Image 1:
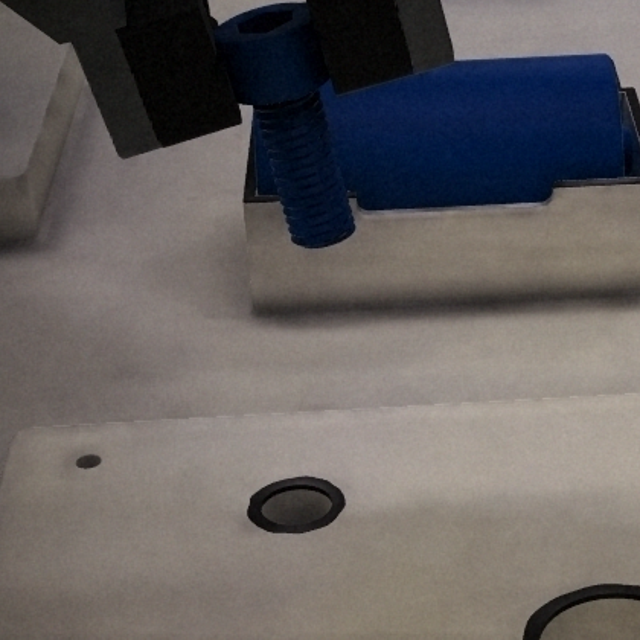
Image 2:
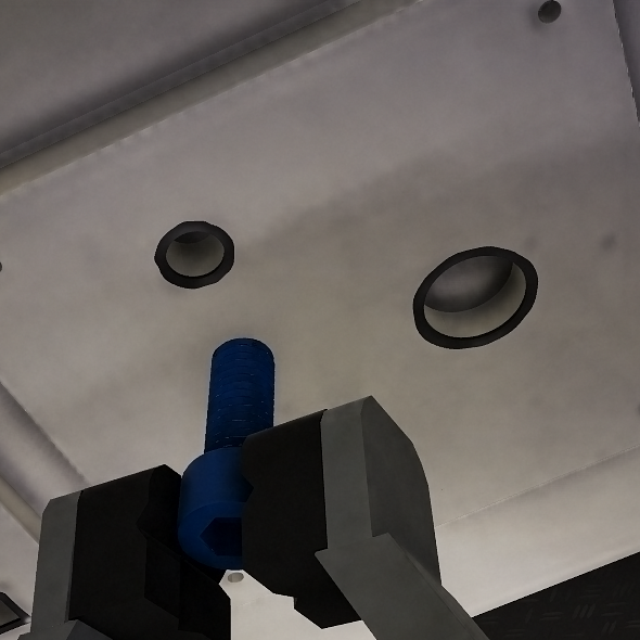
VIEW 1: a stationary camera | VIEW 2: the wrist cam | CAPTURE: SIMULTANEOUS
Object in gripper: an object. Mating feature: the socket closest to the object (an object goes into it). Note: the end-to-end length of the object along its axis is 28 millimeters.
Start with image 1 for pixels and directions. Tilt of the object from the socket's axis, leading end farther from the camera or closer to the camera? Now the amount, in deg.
closer, 2 degrees
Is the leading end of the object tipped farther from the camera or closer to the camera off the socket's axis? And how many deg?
closer, 2 degrees
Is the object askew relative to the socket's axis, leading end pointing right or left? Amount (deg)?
right, 10 degrees
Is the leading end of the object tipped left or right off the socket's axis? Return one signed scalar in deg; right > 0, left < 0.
10
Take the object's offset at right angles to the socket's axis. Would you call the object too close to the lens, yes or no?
No
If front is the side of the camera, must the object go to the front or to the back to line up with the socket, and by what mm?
To the front, 6.2 mm.
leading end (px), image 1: [324, 234]
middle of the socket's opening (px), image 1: [296, 504]
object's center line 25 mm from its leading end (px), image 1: [271, 45]
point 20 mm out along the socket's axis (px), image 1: [284, 370]
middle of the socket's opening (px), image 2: [195, 255]
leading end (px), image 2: [243, 360]
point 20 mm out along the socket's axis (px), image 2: [210, 337]
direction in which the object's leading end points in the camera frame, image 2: [-0.01, -0.69, 0.73]
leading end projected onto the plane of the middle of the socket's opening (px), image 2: [211, 209]
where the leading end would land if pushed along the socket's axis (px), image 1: [342, 473]
